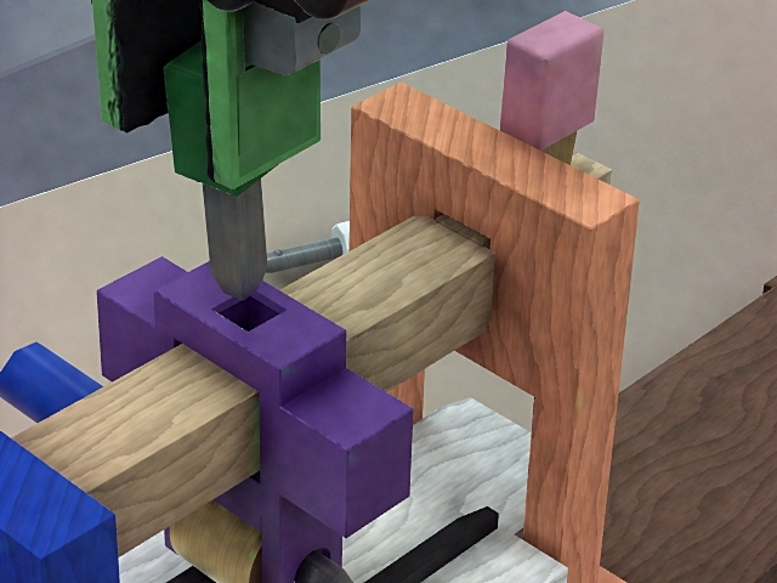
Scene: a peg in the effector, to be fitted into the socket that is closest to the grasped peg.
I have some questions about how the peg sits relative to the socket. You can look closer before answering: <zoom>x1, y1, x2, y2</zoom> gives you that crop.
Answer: <zoom>140, 160, 360, 380</zoom>
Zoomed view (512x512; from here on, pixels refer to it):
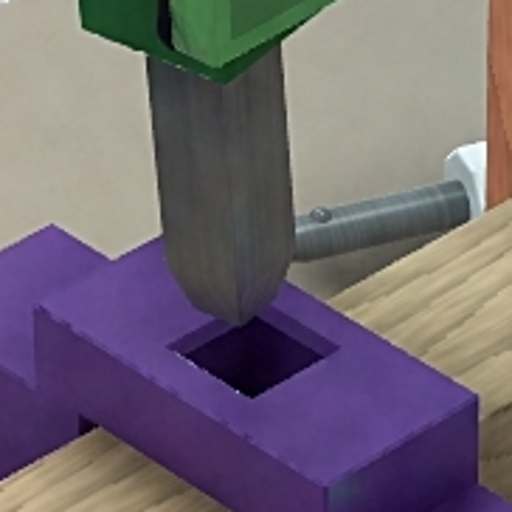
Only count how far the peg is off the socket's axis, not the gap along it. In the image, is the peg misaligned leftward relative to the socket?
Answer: Yes
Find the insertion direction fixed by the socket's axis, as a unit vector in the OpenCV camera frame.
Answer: [-0.02, 0.82, 0.58]
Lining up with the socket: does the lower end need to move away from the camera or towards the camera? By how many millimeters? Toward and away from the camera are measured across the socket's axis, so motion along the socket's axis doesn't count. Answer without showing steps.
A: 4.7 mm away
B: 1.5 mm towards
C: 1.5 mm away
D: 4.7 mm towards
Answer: C
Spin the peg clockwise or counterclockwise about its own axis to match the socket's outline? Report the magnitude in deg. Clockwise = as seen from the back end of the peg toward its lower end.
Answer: Clockwise, 9 deg
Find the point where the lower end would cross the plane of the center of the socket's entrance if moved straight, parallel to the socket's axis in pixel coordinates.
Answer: x=236, y=358
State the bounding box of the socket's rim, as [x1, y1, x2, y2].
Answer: [174, 301, 332, 394]
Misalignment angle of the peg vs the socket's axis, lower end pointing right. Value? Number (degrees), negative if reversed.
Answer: 3
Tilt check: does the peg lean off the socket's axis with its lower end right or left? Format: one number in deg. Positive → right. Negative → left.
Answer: 3
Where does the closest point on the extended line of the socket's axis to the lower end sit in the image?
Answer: x=252, y=293
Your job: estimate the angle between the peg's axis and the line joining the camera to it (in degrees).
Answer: 53 deg
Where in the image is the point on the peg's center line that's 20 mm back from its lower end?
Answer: x=218, y=104
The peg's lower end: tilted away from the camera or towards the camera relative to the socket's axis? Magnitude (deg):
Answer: Away, 2 deg
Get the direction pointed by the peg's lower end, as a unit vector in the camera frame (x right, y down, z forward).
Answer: [0.03, 0.80, 0.60]
